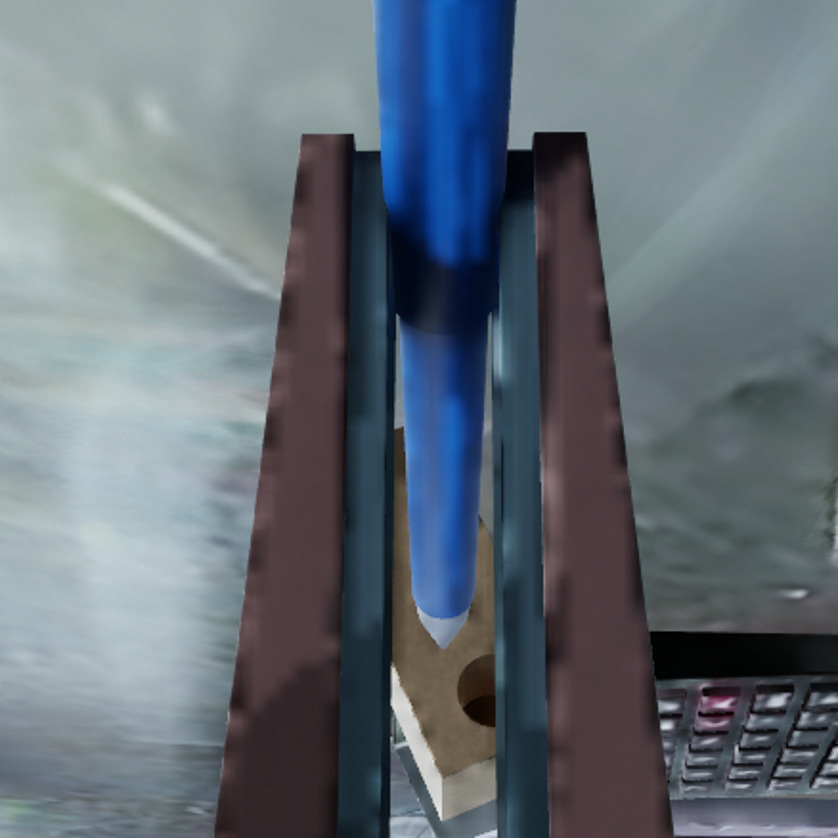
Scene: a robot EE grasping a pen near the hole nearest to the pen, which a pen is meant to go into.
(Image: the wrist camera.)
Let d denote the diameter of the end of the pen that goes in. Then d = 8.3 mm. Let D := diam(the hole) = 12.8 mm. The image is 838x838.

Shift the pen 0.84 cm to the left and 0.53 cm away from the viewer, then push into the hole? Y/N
No. That move goes the wrong way. Shift the pen 0.84 cm to the right and 0.53 cm away from the viewer. Then slide it straight in.
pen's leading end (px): (443, 646)
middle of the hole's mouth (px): (494, 690)
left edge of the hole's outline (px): (456, 688)
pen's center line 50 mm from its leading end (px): (443, 499)
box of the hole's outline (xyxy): [456, 654, 533, 727]
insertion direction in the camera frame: [0.02, 0.38, 0.93]
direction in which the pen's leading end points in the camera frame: [0.02, 0.41, 0.91]
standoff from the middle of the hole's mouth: 3.89 cm
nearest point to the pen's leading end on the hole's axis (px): (502, 614)
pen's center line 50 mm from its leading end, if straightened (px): (443, 512)
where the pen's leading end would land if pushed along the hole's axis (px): (443, 718)
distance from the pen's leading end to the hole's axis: 0.99 cm
